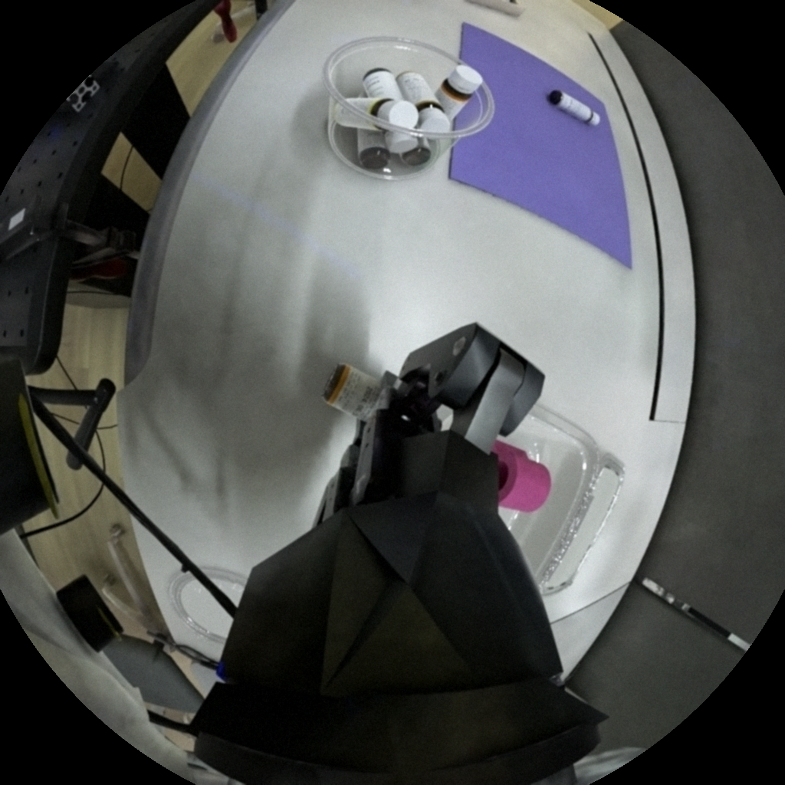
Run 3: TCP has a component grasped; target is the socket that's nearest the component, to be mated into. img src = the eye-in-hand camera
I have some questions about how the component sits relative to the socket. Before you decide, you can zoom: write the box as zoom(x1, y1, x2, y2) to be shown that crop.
zoom(270, 260, 610, 600)
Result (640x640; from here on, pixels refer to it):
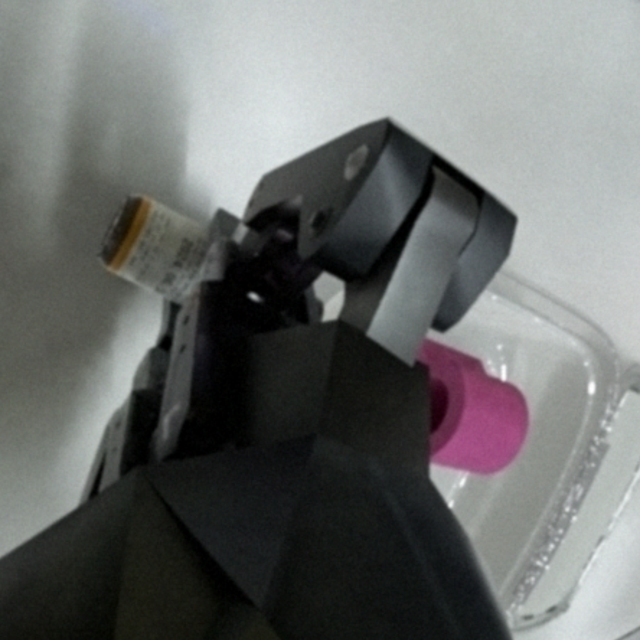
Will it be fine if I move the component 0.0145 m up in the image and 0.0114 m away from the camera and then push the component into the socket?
No. That move goes the wrong way. Tilt the component's rear end 5° down in the image, pivoting on its leading end. Move the component 0.0145 m down in the image and 0.0114 m away from the camera. Then slide it straight in.
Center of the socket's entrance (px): (426, 407)
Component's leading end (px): (307, 323)
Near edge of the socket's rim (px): (445, 415)
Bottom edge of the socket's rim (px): (415, 437)
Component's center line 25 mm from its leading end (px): (242, 291)
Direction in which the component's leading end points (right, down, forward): [0.85, 0.44, 0.27]
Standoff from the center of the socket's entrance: 0.0694 m
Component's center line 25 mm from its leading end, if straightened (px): (239, 297)
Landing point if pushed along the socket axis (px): (456, 378)
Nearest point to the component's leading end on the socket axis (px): (278, 358)
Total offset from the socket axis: 0.0184 m
